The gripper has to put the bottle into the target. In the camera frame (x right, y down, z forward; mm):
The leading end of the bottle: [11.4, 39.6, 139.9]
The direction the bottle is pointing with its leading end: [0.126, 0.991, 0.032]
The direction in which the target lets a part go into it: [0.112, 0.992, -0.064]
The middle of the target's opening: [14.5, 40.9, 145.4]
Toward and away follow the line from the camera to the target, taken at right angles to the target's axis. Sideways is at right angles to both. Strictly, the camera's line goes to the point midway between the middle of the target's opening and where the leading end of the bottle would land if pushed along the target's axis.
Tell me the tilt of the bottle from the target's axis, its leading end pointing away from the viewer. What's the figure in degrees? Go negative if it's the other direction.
6
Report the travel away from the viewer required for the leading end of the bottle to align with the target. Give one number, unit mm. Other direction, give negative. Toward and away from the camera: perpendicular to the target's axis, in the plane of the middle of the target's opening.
5.8
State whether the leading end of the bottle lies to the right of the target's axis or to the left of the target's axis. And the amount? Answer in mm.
2.6 mm left
